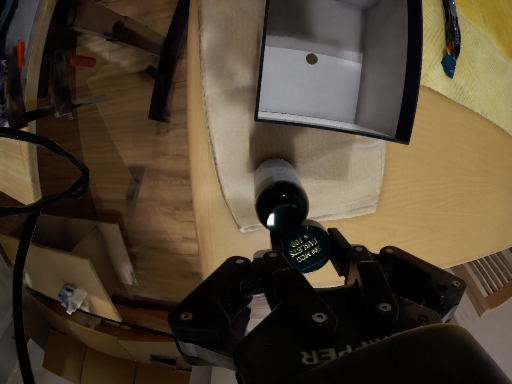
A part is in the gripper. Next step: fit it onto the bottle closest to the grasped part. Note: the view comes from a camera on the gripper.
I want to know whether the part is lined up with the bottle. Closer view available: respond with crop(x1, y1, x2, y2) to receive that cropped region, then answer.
crop(240, 180, 360, 300)
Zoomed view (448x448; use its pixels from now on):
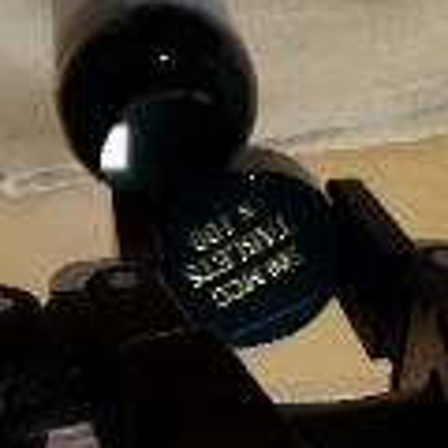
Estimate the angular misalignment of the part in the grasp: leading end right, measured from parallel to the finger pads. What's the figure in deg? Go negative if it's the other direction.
2
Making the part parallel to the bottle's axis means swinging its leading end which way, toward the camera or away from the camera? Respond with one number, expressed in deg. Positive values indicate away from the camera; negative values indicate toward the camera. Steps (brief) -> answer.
If it were straight, the part would be seen about 40° from end-on
It's seen about 28° from end-on
Its back end leans 40 - 28 = 12° toward the camera, so its leading end points away from the camera
So: -12
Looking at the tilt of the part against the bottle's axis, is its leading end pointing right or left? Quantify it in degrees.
0°
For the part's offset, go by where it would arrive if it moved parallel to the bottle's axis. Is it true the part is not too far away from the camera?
No
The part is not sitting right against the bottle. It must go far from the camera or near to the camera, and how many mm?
Near to the camera, by 11.9 mm.
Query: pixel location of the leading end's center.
[238, 235]
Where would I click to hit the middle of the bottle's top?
[172, 159]
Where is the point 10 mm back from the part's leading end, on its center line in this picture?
[245, 257]
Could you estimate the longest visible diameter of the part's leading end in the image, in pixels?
192
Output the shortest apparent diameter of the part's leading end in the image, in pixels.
168
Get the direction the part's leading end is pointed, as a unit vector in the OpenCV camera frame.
[0.05, -0.22, 0.97]
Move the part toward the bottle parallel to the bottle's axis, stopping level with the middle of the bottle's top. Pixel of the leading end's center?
[224, 190]
